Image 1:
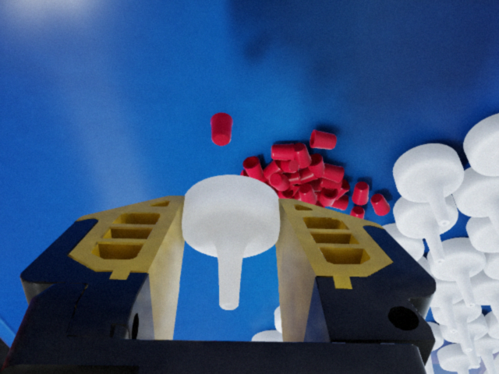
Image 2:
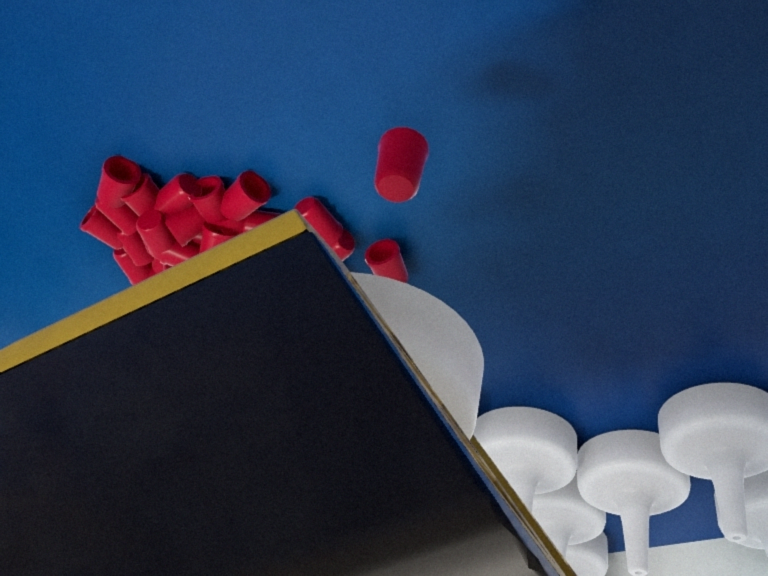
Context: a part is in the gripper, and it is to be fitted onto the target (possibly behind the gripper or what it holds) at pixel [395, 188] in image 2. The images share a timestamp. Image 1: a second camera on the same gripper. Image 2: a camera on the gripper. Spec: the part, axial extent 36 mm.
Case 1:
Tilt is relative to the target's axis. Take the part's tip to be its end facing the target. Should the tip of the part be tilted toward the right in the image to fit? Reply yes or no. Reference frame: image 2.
no
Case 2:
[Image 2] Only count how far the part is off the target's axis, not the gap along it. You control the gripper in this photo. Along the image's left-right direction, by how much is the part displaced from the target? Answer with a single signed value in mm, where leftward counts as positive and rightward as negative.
-0.7 mm
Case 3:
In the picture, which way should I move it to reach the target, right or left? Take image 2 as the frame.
left
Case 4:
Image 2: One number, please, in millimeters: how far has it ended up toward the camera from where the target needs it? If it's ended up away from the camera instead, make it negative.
-4.4 mm
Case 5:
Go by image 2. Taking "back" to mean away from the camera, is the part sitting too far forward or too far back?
too far back
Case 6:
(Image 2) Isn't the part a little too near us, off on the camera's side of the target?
No
